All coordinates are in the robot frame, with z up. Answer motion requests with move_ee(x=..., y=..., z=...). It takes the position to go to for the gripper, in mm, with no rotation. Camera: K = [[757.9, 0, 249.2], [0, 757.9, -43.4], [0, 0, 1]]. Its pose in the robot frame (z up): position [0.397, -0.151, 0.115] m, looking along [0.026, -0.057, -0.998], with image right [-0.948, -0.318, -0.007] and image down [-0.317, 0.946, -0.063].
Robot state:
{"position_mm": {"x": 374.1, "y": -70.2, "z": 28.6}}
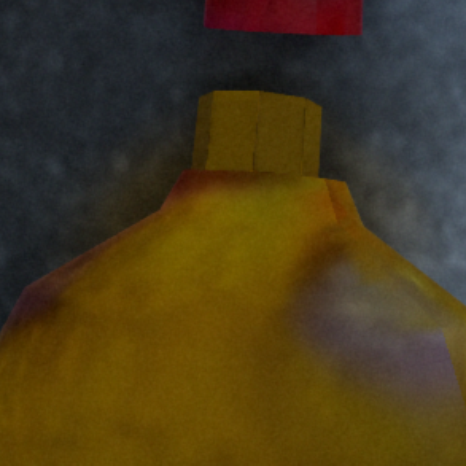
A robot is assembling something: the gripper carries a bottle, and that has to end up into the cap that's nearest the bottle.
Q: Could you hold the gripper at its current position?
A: move_ee(x=374.1, y=-70.2, z=28.6)
